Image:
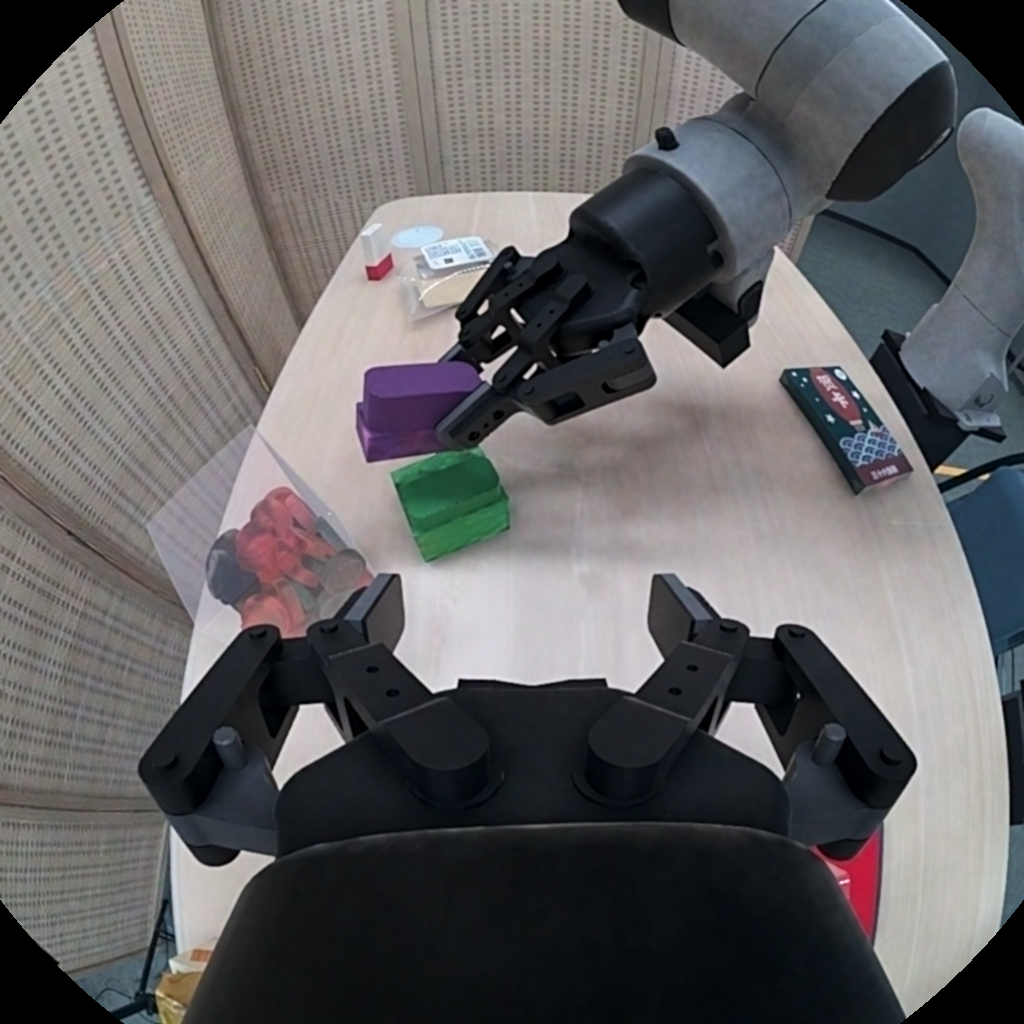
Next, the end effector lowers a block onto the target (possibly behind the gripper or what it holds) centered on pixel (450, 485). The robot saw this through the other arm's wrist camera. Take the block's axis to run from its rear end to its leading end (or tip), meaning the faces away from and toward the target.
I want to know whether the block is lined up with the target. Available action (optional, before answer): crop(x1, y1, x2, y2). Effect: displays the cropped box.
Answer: crop(300, 320, 570, 590)
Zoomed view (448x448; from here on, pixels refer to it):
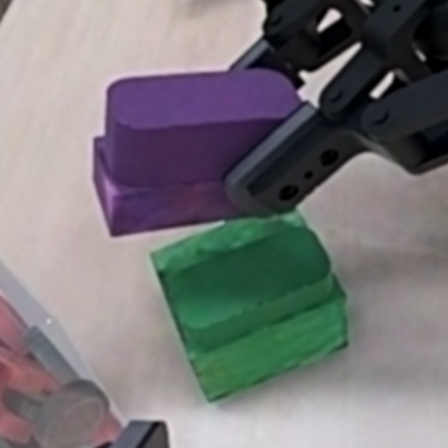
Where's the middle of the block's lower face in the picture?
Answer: (192, 194)
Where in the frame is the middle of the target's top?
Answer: (248, 274)
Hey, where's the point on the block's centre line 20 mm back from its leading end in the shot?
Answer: (199, 146)
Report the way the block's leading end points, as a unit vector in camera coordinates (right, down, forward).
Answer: [-0.25, 0.65, 0.72]
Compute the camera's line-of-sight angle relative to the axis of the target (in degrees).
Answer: 35
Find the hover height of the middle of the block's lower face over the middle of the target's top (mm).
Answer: 31.9
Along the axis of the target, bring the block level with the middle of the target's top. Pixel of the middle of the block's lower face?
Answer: (208, 250)
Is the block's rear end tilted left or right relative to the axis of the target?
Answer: right
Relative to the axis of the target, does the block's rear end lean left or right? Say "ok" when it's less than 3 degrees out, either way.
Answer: right
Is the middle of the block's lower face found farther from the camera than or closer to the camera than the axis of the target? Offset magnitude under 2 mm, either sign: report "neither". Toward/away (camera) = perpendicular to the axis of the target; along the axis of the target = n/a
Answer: farther
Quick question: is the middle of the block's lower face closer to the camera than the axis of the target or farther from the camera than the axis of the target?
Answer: farther
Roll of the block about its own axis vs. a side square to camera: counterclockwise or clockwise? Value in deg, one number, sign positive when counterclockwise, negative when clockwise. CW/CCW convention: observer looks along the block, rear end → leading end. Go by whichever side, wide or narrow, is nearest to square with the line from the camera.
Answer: 22
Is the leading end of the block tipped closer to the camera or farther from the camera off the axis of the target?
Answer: closer
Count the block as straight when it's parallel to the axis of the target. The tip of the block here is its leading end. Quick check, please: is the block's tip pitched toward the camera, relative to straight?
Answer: Yes
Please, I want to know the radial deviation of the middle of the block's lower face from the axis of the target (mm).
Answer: 19.2
